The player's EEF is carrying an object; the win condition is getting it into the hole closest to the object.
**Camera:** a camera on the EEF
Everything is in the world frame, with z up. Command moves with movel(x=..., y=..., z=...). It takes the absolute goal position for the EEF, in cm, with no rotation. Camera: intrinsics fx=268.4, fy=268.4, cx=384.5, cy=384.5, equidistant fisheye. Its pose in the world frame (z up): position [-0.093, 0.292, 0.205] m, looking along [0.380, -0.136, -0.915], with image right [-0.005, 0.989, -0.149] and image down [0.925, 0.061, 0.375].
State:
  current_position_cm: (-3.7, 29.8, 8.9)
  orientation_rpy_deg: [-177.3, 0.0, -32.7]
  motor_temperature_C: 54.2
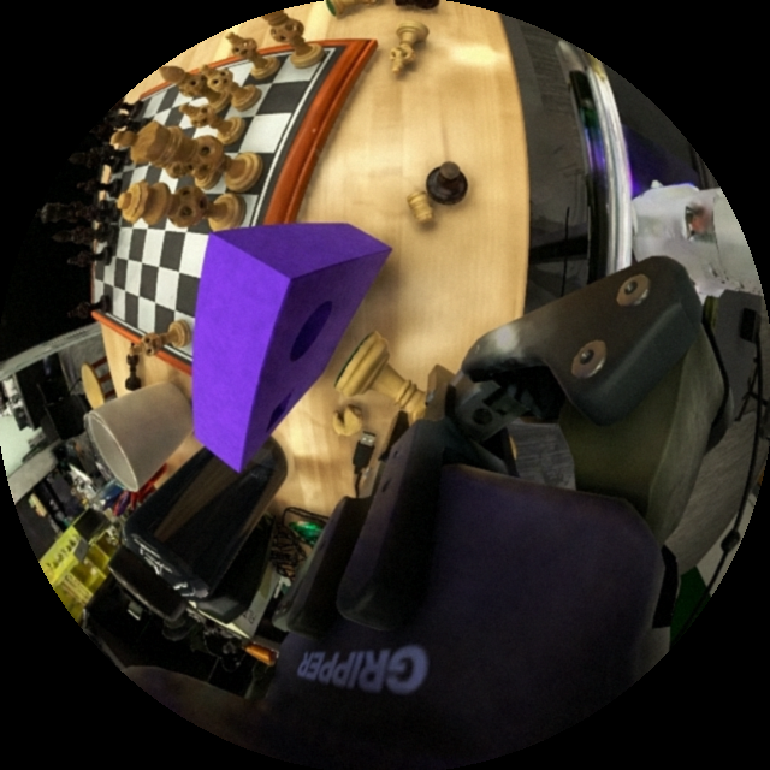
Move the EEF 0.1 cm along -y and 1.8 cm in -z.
movel(x=-3.7, y=29.7, z=7.1)
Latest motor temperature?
54.2 C
